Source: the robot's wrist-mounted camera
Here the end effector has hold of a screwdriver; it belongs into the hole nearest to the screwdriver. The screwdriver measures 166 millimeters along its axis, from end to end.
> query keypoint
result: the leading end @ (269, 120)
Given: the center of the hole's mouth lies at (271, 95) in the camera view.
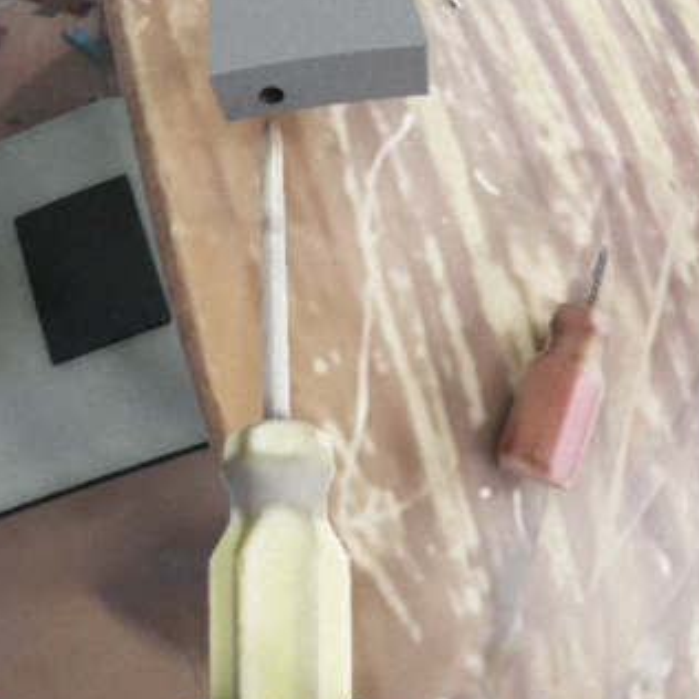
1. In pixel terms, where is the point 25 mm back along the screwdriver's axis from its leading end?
(271, 212)

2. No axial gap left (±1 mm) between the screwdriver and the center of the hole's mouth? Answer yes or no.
no

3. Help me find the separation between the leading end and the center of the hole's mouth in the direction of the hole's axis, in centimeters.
0.66

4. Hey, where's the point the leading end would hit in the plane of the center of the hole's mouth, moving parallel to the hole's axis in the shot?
(268, 101)

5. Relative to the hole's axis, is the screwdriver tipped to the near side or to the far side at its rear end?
far side

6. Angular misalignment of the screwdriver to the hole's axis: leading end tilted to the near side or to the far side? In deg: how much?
4° to the near side

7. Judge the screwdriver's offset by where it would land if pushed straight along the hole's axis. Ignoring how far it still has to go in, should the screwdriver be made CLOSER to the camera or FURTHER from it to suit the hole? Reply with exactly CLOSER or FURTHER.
CLOSER

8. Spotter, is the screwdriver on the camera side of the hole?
No

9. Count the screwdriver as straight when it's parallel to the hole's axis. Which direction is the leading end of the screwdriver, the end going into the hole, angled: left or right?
right

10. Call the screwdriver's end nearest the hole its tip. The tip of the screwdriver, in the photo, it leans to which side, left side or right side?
right
